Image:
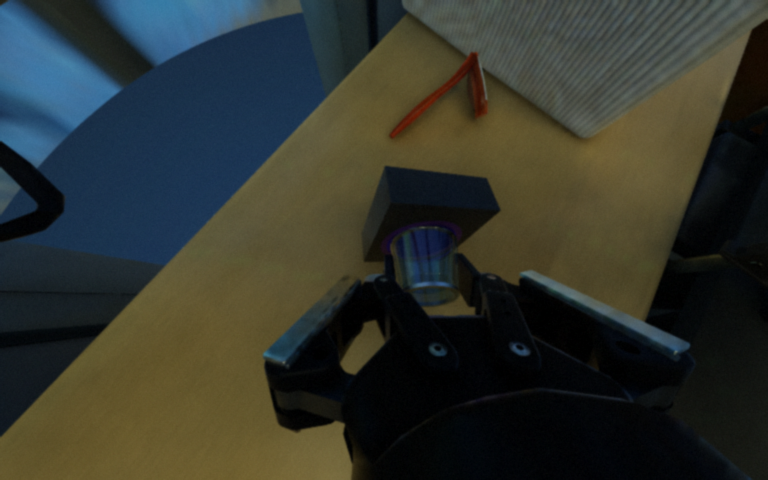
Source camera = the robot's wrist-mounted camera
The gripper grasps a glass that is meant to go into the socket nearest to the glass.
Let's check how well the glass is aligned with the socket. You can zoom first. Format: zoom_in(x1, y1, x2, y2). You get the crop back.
zoom_in(350, 190, 490, 330)
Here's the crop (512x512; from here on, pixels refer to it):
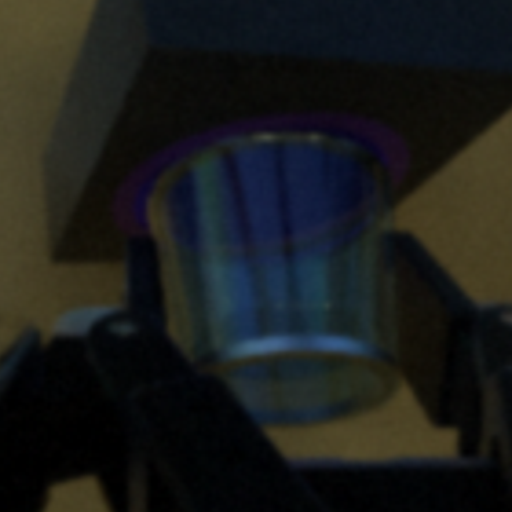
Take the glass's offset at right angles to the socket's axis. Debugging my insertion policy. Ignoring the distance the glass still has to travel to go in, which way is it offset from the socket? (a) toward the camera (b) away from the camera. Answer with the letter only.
a
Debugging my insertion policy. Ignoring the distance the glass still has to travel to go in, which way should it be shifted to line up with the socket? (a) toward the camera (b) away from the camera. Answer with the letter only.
b
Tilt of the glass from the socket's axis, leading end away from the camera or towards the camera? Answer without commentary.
away
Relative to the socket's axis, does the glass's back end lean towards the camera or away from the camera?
towards
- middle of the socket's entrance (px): (258, 193)
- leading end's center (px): (267, 203)
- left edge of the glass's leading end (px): (149, 219)
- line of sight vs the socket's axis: 65 degrees
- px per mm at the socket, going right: 4.6
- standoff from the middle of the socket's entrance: 6.8 mm
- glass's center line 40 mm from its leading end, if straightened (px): (311, 399)
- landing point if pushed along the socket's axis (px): (261, 174)
